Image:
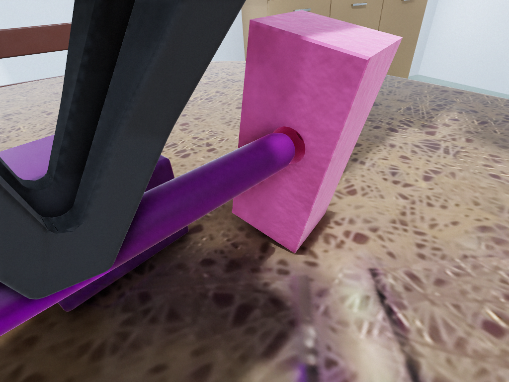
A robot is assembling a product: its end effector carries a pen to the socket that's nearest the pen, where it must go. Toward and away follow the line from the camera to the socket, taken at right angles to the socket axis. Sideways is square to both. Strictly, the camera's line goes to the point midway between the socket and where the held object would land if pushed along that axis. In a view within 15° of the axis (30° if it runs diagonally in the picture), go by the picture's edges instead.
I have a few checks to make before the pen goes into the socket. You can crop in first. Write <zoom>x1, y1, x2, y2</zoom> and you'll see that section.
<zoom>150, 80, 330, 260</zoom>
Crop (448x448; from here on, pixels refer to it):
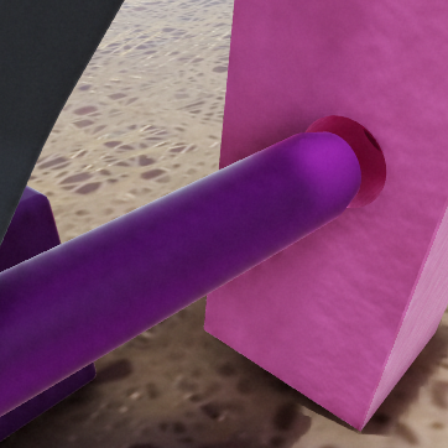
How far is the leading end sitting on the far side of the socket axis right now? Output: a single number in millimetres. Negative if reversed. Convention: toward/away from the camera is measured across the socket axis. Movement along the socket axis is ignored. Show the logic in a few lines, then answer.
Leading end at [332, 168], socket at [341, 163]
Gap along the axis ≈ 2.2 mm
Pushed straight in, it lands at [339, 162]
Its miss has a component of 0.9 px farther from the camera
Scale that way ≈ 5.29 px/mm
Offset = 0.9 / 5.29 = 0.2 mm
Final answer: 0.2
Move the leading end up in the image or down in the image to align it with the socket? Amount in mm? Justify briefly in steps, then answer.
Leading end at [332, 168], socket at [341, 163]
Gap along the axis ≈ 2.2 mm
Pushed straight in, it lands at [339, 162]
Its miss has a component of 2.3 px up in the image
Scale that way ≈ 6.73 px/mm
Offset = 2.3 / 6.73 = 0.3 mm
Final answer: Down, 0.3 mm
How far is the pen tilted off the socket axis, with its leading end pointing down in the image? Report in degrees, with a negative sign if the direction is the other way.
8
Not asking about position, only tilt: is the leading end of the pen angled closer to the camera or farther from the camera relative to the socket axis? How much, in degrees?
Closer, 7 deg
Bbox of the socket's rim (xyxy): [300, 115, 386, 207]
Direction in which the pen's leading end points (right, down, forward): [0.72, -0.43, 0.54]
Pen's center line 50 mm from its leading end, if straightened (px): [73, 369]
